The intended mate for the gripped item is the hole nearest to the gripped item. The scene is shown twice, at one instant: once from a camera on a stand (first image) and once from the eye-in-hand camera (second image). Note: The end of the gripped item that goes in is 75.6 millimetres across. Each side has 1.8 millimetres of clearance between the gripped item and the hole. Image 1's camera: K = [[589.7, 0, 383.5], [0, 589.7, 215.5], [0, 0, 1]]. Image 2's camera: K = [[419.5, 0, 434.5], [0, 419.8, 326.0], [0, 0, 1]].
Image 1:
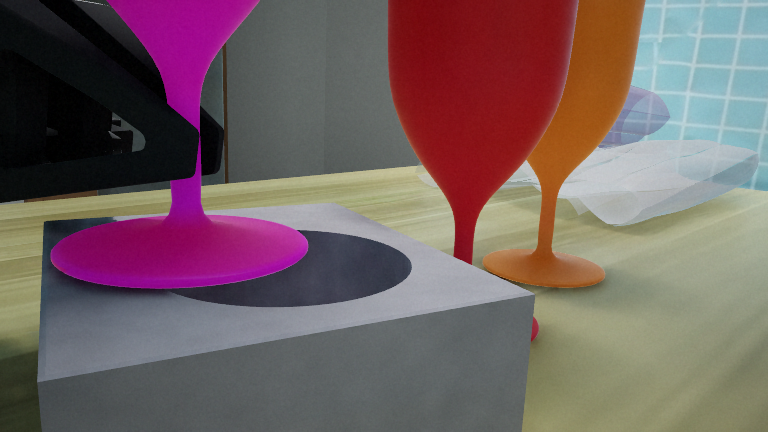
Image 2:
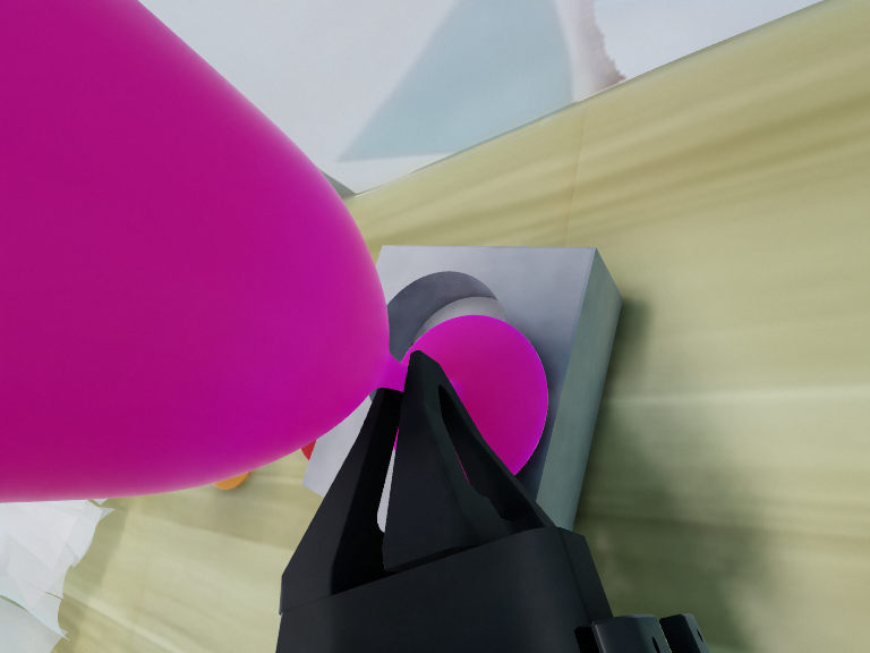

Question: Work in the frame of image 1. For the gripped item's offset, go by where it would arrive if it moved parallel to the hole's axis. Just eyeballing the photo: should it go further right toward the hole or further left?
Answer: It should go further right.
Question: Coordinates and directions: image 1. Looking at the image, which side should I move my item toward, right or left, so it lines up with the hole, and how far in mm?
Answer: Right, 29.3 mm
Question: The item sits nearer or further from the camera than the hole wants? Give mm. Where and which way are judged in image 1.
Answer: Further, 11.9 mm.
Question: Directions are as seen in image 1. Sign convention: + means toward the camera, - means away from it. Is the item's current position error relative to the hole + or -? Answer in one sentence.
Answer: The error is -.
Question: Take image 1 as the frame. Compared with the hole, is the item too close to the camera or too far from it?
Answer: Too far
